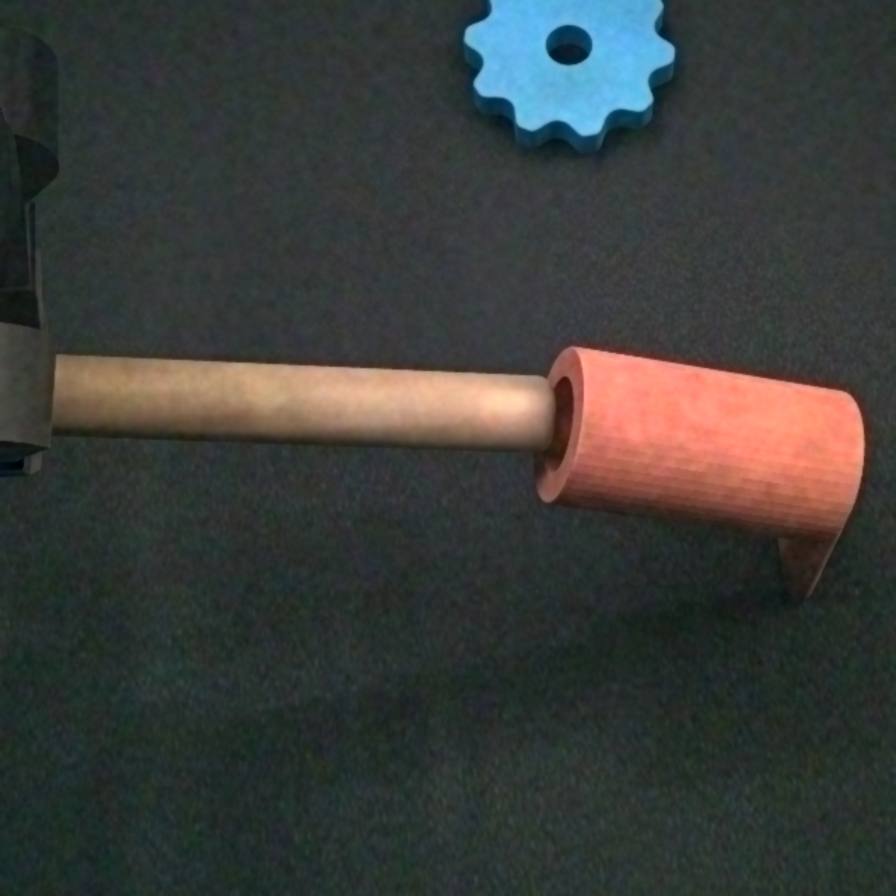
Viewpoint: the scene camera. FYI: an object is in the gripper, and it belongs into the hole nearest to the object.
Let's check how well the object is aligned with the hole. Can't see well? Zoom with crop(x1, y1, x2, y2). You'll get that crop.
crop(310, 230, 680, 600)
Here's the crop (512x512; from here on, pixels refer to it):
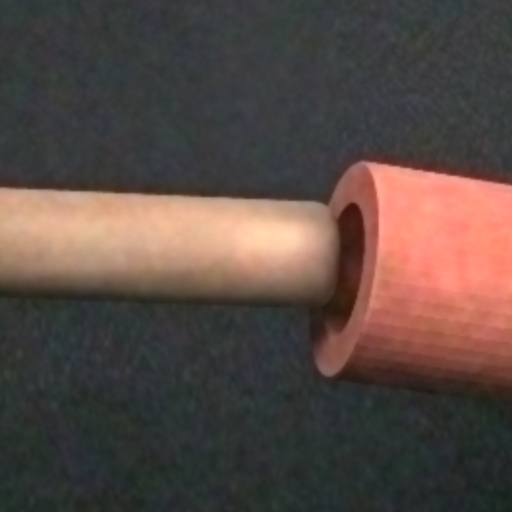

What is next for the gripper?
Tilt the object's back end 7° up in the image, pivoting on its leading end. Shift the object 0.2 cm down in the image and 0.5 cm closer to the camera. Then guide it straight in.

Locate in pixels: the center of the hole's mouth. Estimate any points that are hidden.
(342, 269)

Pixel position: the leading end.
(330, 255)

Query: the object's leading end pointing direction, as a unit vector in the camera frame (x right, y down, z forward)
[0.98, 0.02, 0.22]

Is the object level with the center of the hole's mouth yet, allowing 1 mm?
Yes

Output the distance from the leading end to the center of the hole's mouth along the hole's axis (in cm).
0.1 cm

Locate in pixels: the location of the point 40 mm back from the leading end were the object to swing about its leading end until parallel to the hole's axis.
(67, 214)

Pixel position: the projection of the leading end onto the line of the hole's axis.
(338, 268)

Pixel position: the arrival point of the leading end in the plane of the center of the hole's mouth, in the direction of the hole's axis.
(335, 256)
